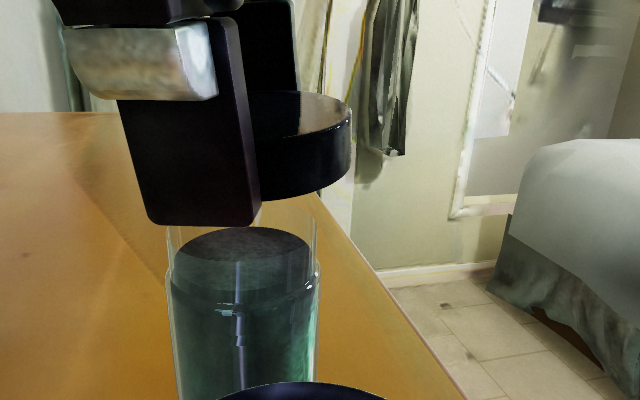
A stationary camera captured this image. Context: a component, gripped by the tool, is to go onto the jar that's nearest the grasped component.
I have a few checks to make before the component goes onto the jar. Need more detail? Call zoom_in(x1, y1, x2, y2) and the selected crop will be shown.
zoom_in(100, 30, 390, 320)
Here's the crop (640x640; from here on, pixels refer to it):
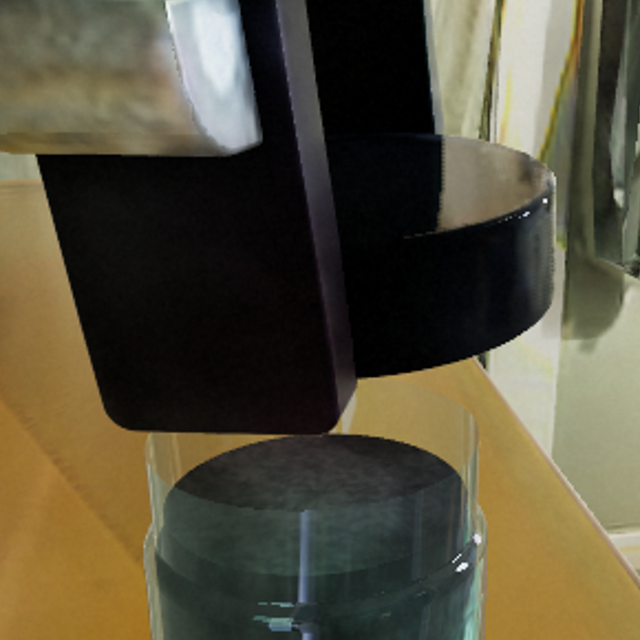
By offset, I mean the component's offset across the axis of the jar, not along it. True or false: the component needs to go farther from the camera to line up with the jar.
True
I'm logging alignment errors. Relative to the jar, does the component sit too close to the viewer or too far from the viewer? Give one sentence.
It sits too close to the viewer.
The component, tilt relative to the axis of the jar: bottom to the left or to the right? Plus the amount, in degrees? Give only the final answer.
Right, 4 deg
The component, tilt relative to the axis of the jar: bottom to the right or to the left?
Right
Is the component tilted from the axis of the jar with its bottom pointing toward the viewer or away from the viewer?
Away
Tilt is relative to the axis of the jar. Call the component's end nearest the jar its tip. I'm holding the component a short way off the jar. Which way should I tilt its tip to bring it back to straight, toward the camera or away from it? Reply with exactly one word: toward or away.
toward
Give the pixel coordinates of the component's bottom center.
(357, 290)
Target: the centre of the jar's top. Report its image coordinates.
(319, 494)
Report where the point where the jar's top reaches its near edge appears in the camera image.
(317, 575)
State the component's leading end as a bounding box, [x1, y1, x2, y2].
[151, 228, 554, 381]
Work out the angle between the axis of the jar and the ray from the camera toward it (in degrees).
62 deg
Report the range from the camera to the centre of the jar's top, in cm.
12.0 cm
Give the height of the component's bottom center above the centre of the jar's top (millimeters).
26.2 mm
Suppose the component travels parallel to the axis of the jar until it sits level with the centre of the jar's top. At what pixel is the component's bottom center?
(360, 498)
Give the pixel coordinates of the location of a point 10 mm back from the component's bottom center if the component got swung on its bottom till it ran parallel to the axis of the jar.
(355, 202)
